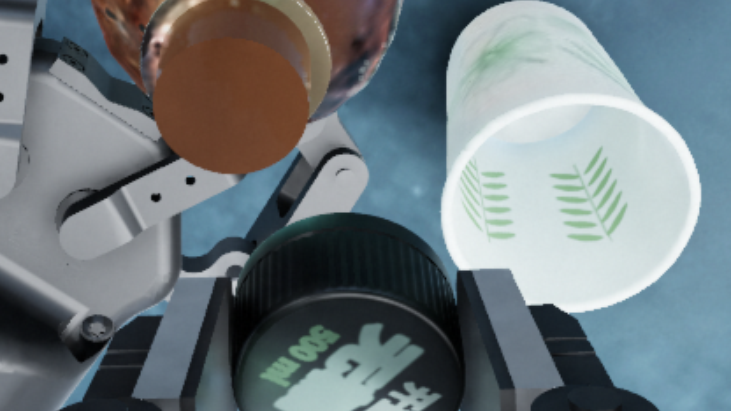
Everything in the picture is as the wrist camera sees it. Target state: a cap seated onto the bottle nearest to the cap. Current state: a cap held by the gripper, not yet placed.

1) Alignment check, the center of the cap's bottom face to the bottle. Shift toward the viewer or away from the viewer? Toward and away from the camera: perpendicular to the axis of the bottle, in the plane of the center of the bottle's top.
Toward
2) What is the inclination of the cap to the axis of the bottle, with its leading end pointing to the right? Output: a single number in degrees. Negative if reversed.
-1
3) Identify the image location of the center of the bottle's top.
[230, 107]
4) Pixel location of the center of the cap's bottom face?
[344, 303]
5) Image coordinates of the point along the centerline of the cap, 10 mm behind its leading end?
[345, 353]
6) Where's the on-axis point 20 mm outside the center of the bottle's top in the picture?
[217, 178]
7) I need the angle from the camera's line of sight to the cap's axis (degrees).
39
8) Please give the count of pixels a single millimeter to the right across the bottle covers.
6.3
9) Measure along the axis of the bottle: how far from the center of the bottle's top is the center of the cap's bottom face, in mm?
29.0 mm
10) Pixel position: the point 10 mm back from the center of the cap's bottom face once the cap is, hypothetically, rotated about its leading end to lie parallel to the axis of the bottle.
[344, 353]
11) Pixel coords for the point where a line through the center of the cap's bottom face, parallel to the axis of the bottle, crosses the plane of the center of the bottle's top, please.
[343, 185]
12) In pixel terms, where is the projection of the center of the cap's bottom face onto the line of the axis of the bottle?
[211, 216]
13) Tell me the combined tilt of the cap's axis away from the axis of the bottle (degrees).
1
